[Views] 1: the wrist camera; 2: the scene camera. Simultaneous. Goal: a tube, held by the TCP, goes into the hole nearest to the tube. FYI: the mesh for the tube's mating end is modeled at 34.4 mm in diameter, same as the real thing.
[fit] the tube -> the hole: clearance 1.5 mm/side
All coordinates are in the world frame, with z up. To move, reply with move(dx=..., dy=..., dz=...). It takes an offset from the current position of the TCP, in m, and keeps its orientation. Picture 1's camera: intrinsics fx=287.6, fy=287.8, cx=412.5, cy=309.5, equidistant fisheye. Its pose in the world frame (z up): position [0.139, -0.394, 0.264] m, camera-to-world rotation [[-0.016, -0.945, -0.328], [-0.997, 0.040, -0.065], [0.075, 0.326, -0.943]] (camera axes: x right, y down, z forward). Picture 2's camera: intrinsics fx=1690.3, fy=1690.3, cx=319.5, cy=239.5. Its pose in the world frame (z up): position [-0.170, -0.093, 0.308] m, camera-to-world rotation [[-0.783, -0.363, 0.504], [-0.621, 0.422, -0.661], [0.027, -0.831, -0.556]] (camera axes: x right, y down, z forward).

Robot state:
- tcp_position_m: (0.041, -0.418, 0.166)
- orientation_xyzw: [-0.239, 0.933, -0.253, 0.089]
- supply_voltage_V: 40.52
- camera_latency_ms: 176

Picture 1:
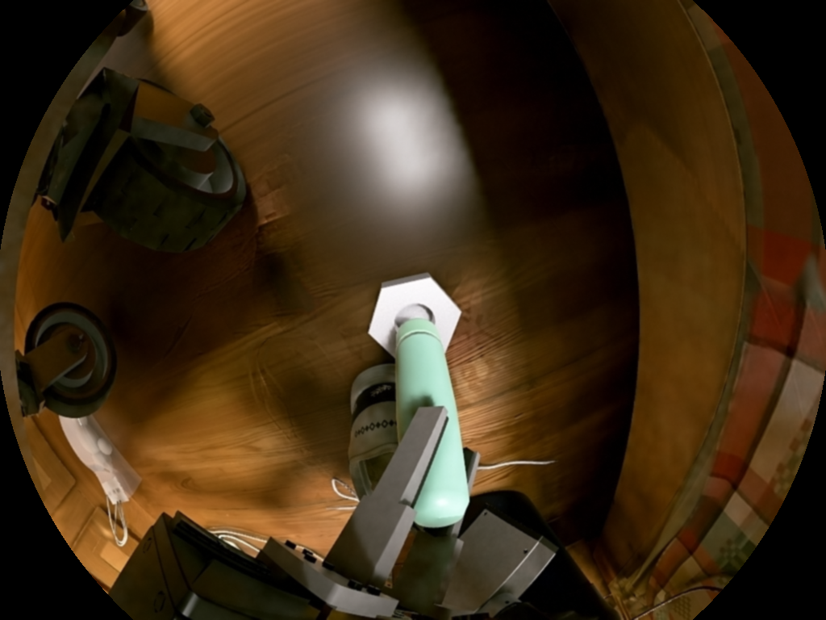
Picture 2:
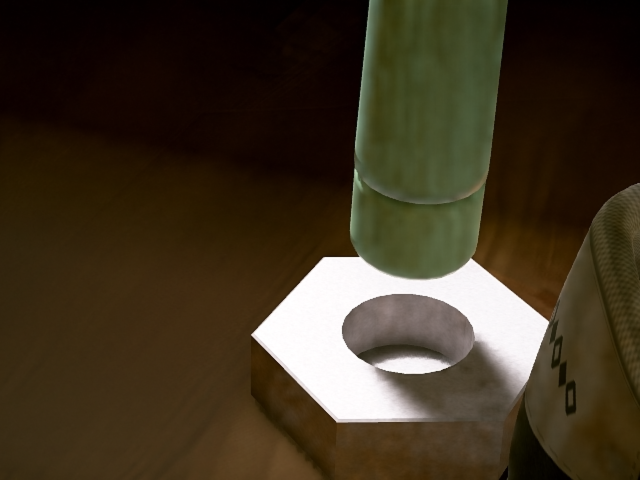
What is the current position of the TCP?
(0.041, -0.418, 0.166)
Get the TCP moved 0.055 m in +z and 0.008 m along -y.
move(dx=0.000, dy=-0.008, dz=0.055)
